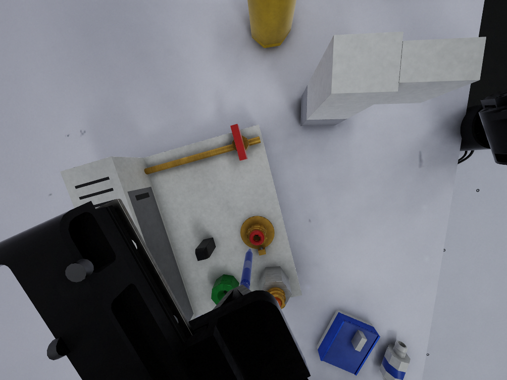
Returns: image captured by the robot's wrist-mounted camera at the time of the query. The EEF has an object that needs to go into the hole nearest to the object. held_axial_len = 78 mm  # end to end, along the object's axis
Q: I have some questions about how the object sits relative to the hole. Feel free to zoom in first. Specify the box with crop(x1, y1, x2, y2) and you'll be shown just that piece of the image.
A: crop(200, 200, 300, 300)
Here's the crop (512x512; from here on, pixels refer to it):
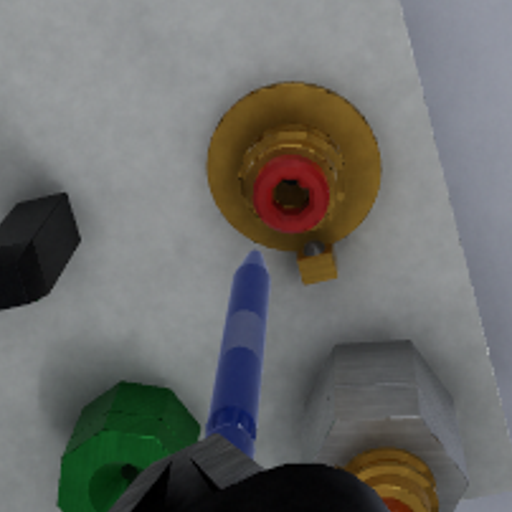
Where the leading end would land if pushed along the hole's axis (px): [263, 212]

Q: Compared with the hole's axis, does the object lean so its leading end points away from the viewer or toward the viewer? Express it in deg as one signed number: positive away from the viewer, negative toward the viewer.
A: 0
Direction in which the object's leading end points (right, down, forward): [0.04, -0.14, 0.99]
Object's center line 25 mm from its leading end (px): [246, 318]

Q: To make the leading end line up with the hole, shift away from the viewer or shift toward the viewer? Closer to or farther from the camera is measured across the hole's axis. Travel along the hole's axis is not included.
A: Toward
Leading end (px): [254, 257]
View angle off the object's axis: 26°

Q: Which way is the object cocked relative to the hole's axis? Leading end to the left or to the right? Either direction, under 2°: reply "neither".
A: neither
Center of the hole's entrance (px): [290, 198]
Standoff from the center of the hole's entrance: 22.8 mm
